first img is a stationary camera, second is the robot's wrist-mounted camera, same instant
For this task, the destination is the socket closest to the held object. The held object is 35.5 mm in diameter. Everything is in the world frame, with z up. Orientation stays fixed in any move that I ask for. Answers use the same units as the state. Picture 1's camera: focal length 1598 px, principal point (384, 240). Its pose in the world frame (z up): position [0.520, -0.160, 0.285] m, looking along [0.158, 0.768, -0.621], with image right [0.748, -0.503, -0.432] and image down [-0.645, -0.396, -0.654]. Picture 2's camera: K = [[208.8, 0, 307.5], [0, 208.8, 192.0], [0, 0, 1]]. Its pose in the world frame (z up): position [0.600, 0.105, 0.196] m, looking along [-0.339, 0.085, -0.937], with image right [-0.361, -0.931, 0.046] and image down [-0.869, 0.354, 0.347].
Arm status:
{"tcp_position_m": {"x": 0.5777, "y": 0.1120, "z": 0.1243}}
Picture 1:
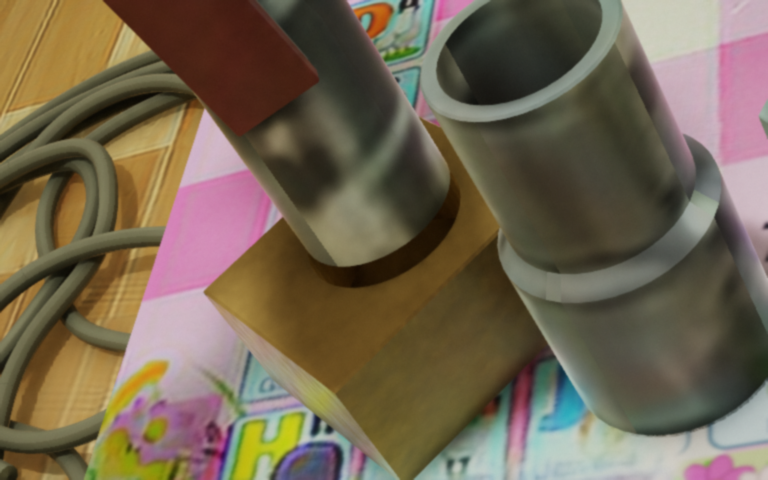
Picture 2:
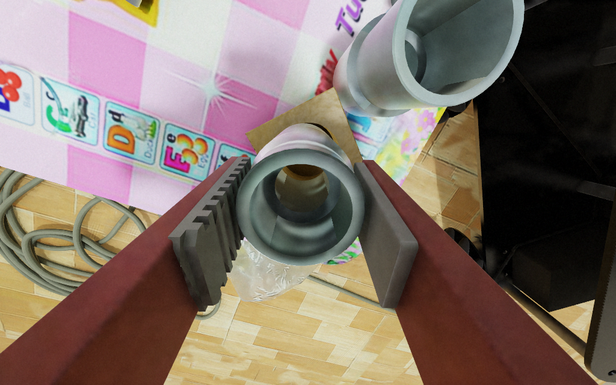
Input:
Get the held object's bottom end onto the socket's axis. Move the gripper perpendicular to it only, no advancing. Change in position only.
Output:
{"x": -0.0015, "y": -0.0031, "z": 0.0000}
